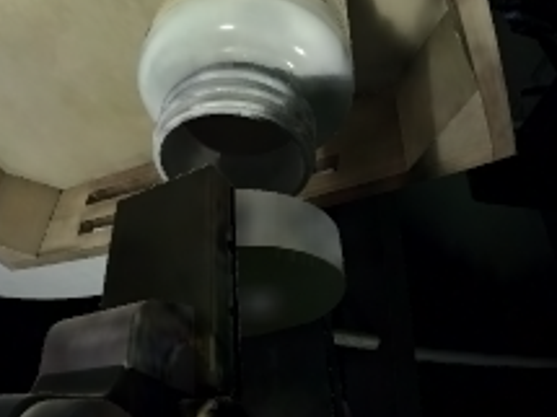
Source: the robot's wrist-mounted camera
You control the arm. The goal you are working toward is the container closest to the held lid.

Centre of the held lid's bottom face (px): (241, 249)
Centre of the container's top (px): (231, 166)
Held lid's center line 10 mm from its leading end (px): (243, 293)
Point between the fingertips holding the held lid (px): (234, 244)
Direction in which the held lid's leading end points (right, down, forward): [-0.11, -0.68, 0.72]
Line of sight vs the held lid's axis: 58 deg
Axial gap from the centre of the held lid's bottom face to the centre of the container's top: 17.6 mm
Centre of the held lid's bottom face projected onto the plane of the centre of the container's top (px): (248, 183)

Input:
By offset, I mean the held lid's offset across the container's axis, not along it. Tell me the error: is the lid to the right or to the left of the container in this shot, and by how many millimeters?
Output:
To the right, 4.3 millimeters

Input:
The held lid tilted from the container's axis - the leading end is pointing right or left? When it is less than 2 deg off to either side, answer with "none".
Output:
Left

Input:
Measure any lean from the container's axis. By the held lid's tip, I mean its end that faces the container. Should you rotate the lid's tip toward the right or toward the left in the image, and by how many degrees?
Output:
Toward the right, 7°

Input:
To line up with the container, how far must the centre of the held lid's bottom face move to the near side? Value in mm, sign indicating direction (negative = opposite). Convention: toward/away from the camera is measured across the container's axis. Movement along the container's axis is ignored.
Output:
+4.8

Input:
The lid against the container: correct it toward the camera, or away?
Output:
toward the camera
